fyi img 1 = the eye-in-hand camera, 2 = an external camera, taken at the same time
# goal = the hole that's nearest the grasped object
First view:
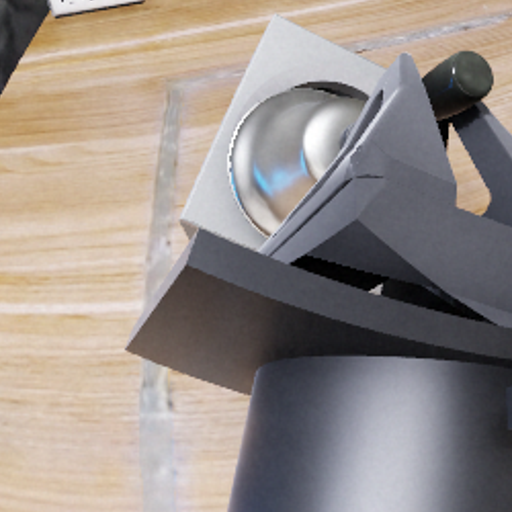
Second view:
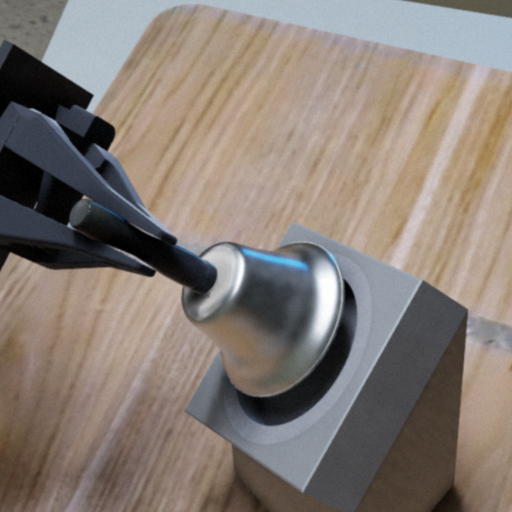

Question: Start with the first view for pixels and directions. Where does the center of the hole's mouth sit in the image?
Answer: [331, 159]
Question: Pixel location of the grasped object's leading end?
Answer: [311, 169]
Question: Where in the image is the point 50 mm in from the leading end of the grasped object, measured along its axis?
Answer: [355, 144]
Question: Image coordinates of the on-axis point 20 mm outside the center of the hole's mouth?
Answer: [345, 153]
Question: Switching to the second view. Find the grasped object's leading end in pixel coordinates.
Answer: [282, 319]
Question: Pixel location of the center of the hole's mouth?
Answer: [294, 347]
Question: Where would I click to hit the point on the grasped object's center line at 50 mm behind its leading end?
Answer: [207, 279]
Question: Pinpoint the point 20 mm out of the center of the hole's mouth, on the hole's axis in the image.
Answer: [264, 329]
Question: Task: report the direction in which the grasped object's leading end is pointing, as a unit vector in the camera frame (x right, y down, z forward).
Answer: [0.63, 0.36, 0.69]
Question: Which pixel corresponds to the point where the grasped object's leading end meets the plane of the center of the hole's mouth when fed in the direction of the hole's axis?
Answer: [292, 325]
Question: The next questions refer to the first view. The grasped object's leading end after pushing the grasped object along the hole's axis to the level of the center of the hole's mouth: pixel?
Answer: [308, 171]
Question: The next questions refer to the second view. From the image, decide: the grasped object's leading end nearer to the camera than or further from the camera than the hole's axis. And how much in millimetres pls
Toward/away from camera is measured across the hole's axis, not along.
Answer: Further, 10.0 mm
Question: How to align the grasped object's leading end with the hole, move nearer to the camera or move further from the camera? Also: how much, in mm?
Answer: Nearer, 10.0 mm
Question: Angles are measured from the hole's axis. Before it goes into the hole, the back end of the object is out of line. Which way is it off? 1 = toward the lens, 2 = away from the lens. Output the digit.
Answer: 1
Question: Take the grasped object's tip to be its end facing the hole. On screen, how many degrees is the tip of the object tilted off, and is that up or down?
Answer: 2°, up
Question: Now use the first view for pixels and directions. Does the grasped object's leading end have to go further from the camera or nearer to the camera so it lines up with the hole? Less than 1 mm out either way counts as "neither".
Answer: Further
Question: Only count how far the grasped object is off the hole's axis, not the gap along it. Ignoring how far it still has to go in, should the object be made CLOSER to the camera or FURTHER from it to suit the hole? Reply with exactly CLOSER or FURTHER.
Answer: FURTHER
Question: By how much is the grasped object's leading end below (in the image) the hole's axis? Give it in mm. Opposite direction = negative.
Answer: 0.6
